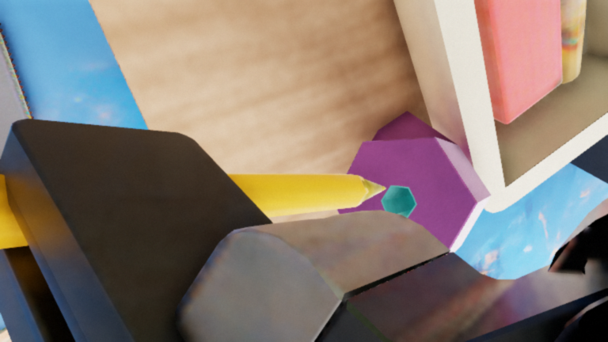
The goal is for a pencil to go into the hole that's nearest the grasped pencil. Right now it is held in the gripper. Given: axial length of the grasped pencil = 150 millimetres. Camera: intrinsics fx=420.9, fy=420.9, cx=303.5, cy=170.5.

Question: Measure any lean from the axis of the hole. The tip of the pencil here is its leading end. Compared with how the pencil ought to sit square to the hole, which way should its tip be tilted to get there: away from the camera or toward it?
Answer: Away from the camera
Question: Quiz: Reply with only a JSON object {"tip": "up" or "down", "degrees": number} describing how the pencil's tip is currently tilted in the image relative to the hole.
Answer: {"tip": "down", "degrees": 2}
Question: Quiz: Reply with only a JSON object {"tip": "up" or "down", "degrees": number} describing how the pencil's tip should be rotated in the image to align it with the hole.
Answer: {"tip": "up", "degrees": 2}
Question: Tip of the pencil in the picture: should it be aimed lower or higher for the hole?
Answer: higher
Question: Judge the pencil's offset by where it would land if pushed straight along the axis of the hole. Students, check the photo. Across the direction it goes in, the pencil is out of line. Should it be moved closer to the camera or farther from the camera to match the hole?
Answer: Farther
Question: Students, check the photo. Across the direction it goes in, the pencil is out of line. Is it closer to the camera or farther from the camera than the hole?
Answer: Closer
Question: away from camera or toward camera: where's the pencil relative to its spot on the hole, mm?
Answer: toward camera, 3.0 mm
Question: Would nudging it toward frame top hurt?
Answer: Yes
